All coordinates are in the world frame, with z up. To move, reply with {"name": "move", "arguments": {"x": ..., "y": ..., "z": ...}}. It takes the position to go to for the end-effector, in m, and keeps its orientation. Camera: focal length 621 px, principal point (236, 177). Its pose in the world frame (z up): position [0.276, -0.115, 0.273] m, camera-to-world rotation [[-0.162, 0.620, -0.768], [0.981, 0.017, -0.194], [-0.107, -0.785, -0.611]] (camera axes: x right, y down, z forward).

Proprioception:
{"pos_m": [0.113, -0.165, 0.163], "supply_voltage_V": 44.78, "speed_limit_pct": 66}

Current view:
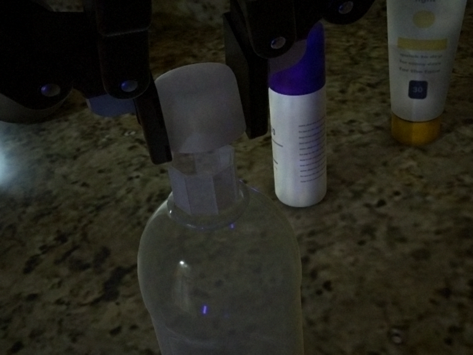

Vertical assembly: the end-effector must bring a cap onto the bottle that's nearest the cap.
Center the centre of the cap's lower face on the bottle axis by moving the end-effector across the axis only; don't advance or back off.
{"name": "move", "arguments": {"x": 0.119, "y": -0.166, "z": 0.163}}
